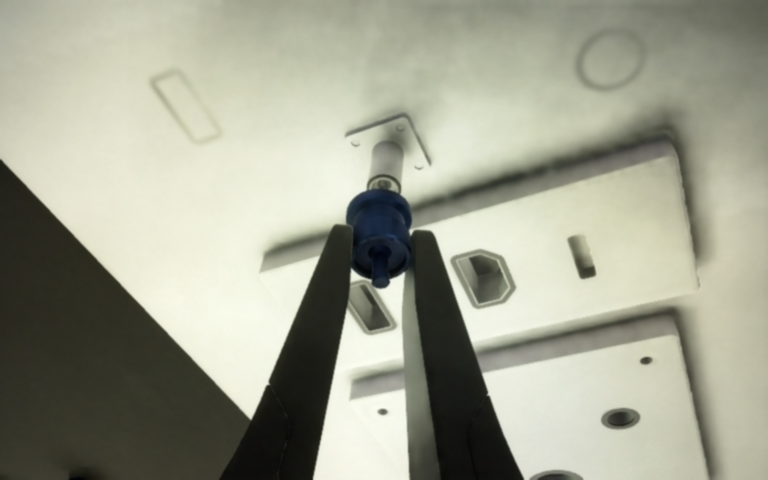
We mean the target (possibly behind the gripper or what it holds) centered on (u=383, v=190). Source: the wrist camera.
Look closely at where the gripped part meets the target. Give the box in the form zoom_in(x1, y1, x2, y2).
zoom_in(280, 140, 470, 330)
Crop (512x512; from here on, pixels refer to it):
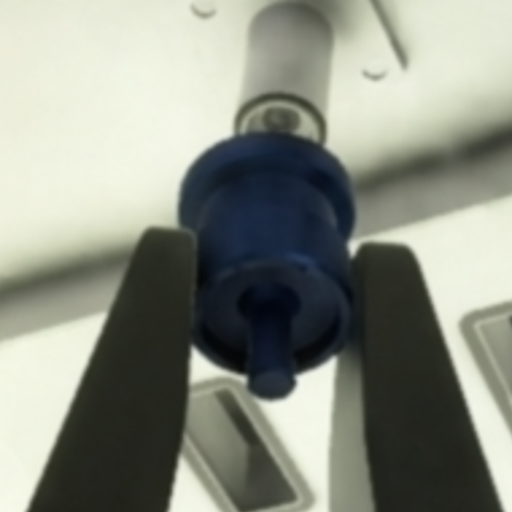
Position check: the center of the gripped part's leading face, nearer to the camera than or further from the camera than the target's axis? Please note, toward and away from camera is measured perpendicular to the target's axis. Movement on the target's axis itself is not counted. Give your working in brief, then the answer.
Leading end at [266, 197], target at [279, 135]
Gap along the axis ≈ 12.7 mm
Pushed straight on, it lands at [276, 106]
Its miss has a component of 28.0 px nearer to the camera
Scale that way ≈ 9.15 px/mm
Offset = 28.0 / 9.15 = 3.1 mm
So: nearer
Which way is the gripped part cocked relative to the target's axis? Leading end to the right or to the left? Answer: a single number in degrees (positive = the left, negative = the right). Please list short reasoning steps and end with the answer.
Leading end at [266, 197]
20 mm back along its center line: [270, 369]
If it were straight, that would be at [246, 368]
The difference has a component of 24.5 px to the right
At about 13.63 px/mm, that's 24.5 / 13.63 = 1.8 mm
Its tail end leans asin(1.8 / 20) = 5° that way, so its leading end points to the left
So: 5
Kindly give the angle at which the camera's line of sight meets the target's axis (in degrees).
37
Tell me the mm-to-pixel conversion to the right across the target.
11.3
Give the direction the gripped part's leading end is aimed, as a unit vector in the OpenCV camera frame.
[-0.02, -0.66, 0.75]
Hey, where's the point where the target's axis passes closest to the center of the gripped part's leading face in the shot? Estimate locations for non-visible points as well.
[269, 226]
